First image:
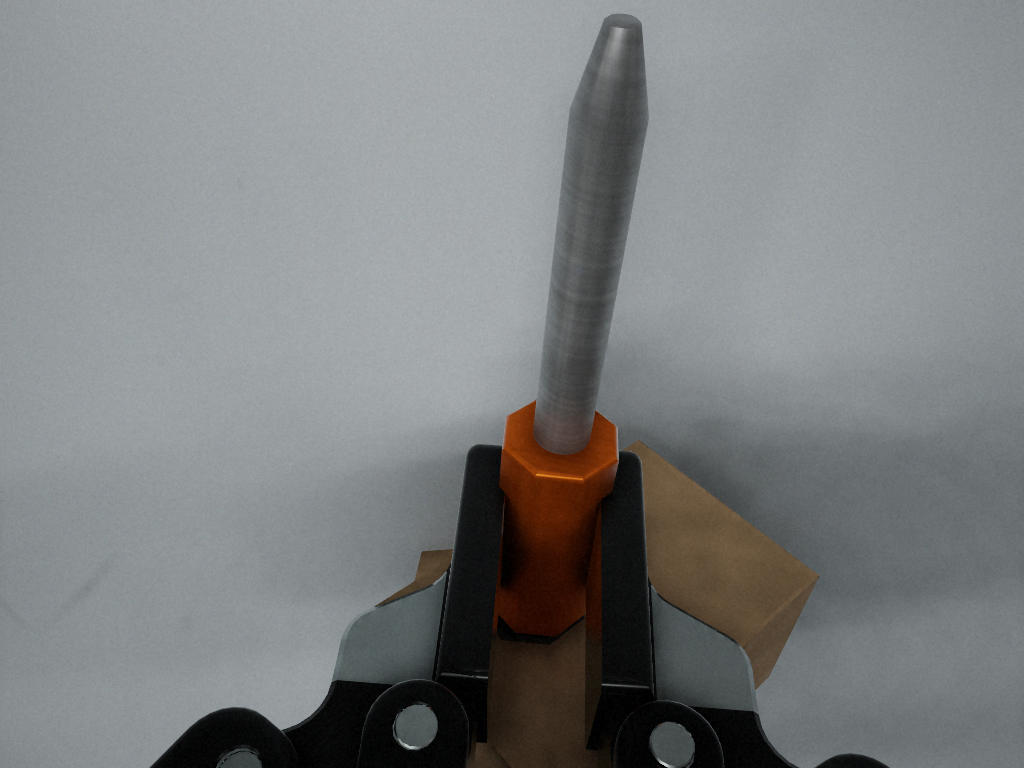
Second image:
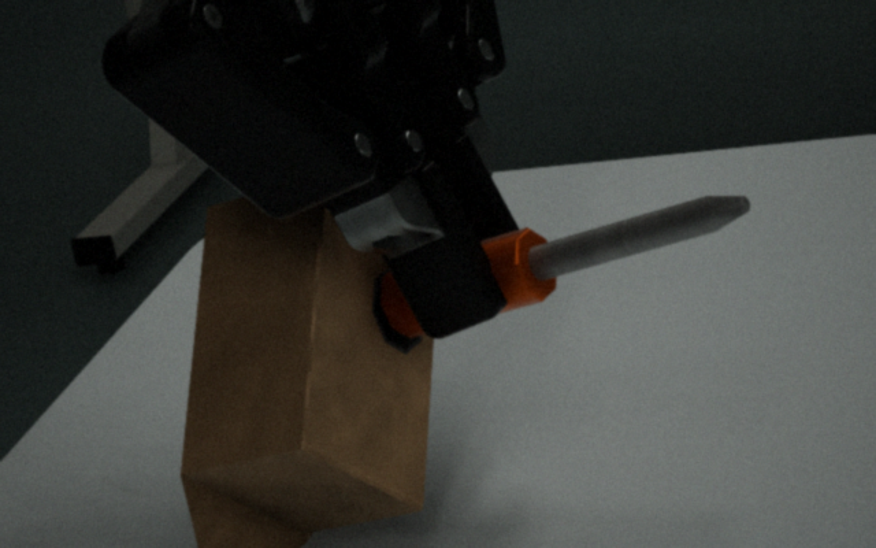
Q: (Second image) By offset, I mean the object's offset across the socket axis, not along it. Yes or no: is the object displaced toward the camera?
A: Yes
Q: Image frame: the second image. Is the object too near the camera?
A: Yes
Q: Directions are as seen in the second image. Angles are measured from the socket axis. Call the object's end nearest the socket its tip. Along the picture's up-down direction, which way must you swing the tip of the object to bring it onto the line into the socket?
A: Upward
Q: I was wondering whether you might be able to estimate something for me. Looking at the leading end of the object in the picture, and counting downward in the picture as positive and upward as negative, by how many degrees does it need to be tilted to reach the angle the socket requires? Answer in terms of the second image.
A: -1.8°
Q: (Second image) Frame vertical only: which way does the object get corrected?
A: Toward the bottom
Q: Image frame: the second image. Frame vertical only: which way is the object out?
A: Toward the top
